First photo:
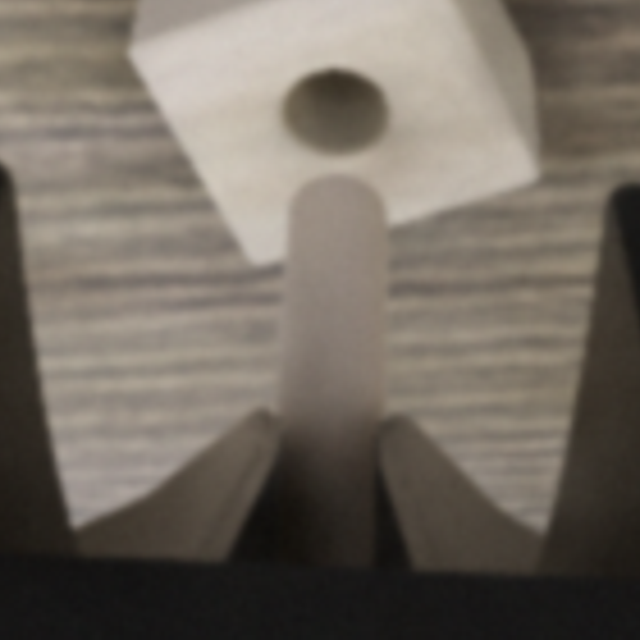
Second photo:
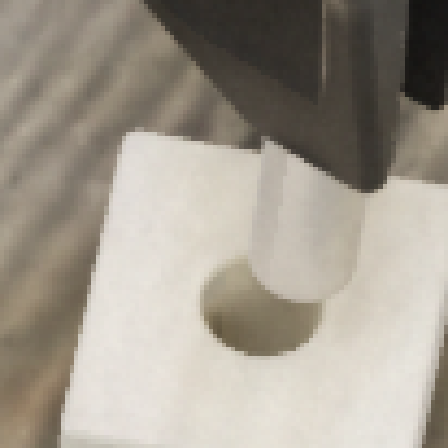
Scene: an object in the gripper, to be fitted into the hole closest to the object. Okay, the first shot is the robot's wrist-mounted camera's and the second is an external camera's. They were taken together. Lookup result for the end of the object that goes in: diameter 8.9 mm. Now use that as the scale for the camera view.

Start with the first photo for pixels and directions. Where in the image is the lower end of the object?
[338, 209]
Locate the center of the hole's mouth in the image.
[336, 115]
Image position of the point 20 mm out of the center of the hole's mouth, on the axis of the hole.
[327, 296]
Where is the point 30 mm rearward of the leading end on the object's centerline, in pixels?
[322, 538]
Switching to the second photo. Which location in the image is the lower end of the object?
[302, 259]
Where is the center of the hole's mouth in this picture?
[262, 302]
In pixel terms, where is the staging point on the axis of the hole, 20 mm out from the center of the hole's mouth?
[277, 157]
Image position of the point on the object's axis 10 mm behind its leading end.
[312, 188]
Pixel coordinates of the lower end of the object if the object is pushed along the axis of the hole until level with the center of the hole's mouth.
[296, 316]
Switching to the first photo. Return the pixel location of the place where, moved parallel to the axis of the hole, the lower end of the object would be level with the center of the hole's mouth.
[341, 141]
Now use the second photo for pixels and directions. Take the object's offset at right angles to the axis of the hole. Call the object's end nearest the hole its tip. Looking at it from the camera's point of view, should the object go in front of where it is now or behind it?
behind
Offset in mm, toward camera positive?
1.0 mm
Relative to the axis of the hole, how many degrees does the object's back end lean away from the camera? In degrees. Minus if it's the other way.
-0.6
